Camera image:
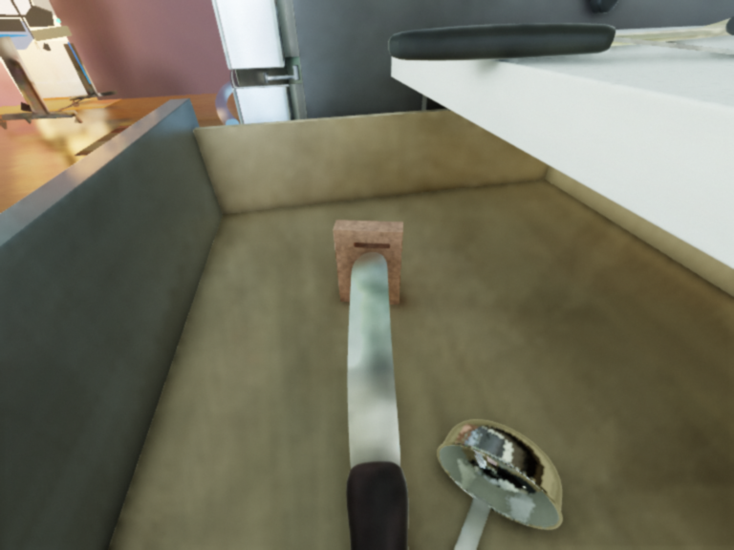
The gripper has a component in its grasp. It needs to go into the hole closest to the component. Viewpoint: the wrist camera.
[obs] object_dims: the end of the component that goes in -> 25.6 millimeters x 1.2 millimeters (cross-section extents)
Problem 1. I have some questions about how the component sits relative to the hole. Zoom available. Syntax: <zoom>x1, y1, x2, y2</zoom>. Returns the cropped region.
<zoom>290, 200, 440, 350</zoom>
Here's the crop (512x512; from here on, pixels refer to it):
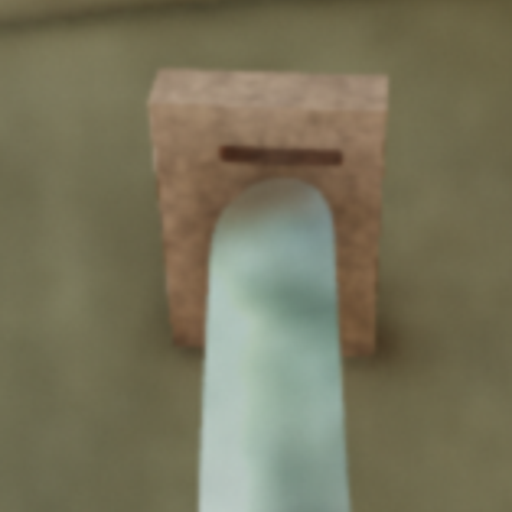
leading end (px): (270, 180)
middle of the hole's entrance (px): (280, 156)
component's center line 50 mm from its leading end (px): (273, 345)
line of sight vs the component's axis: 43 degrees
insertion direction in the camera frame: [0.10, -0.63, 0.77]
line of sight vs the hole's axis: 34 degrees
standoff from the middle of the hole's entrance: 3.2 mm
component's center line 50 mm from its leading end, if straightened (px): (245, 322)
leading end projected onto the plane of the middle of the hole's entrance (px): (272, 172)
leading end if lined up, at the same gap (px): (279, 164)

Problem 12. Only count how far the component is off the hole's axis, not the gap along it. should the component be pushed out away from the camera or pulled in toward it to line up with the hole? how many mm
pulled in toward the camera, 4.9 mm

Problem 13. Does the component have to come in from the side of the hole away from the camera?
Yes

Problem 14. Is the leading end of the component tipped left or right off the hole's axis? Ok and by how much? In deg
left, 7 degrees

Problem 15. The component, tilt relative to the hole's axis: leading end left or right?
left

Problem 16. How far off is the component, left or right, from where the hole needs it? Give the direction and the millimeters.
1.4 mm left

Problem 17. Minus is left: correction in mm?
1.4 mm

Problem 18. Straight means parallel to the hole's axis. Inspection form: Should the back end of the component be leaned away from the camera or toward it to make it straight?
The back end should be leaned 7° toward the camera.

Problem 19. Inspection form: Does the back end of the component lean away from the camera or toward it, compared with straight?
The back end leans 7° away from the camera.

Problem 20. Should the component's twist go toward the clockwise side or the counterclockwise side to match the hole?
clockwise

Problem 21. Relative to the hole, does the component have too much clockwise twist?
No.
